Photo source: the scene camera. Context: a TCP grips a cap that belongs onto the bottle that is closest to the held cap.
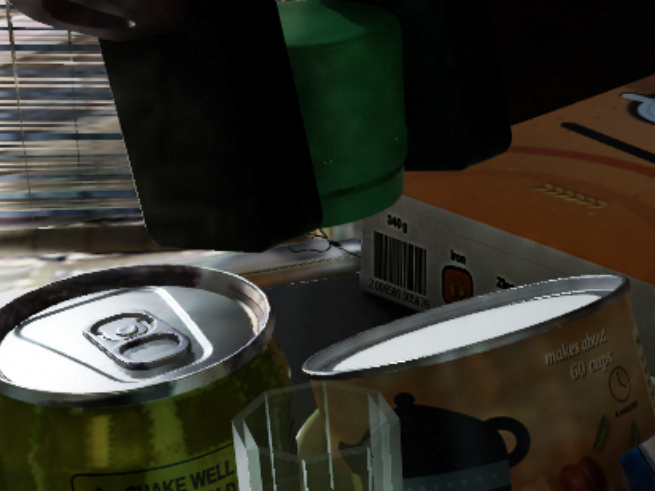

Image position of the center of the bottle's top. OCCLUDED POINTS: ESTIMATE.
[314, 419]

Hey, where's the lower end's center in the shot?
[298, 192]

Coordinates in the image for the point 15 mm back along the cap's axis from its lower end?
[290, 64]

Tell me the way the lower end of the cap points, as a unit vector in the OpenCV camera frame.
[0.08, 0.90, 0.43]

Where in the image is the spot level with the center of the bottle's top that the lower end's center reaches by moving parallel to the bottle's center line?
[314, 395]

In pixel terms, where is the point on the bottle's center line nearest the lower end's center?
[297, 209]

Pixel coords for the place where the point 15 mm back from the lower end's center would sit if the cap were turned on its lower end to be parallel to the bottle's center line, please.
[288, 64]

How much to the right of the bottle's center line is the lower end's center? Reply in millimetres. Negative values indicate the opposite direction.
0

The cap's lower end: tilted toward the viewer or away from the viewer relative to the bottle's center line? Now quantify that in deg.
away, 1°

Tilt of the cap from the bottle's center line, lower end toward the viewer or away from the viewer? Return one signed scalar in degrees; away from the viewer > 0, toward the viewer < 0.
1

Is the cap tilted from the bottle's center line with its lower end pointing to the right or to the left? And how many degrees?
left, 1°

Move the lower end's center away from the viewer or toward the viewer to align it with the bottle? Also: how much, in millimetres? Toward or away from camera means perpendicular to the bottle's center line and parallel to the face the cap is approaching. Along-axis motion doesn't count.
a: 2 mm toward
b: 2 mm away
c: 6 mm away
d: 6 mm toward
d
